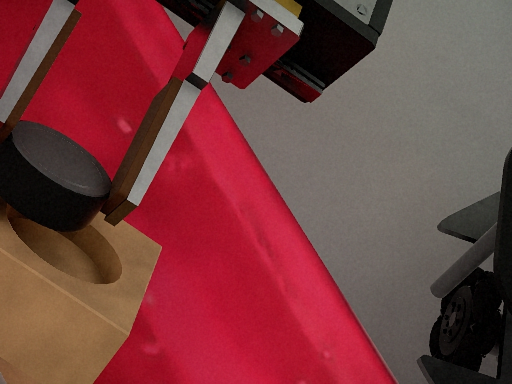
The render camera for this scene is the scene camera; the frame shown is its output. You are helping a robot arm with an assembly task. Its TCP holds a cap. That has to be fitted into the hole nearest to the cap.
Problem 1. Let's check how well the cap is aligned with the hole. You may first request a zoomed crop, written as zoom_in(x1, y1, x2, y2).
zoom_in(0, 110, 270, 380)
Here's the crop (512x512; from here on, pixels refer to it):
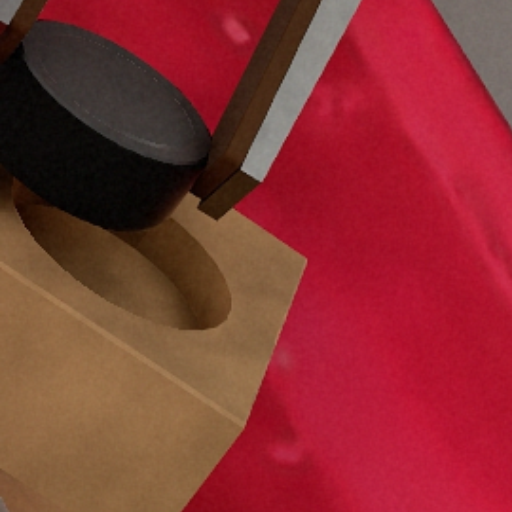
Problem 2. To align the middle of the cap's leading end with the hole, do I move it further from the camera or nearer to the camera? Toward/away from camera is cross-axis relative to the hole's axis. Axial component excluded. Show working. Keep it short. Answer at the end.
Leading end at x=69, y=160, hole at x=124, y=244
Gap along the axis ≈ 5.5 mm
Pushed straight in, it lands at x=50, y=187
Its miss has a component of 6.7 px further from the camera
Scale that way ≈ 2.74 px/mm
Offset = 6.7 / 2.74 = 2.4 mm
Answer: nearer
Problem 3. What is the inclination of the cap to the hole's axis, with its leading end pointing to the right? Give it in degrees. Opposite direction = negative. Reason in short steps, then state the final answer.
Leading end at x=69, y=160
10 mm back along its center line: x=104, y=110
If it were straight, that would be at x=104, y=109
The difference has a component of 0.6 px to the right
At about 6.75 px/mm, that's 0.6 / 6.75 = 0.1 mm
Its rear end leans asin(0.1 / 10) = 1° that way, so its leading end points to the left
Answer: -1
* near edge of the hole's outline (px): x=94, y=292
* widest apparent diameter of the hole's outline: 255 px
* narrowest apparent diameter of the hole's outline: 106 px
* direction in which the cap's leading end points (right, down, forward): [-0.59, 0.75, 0.29]
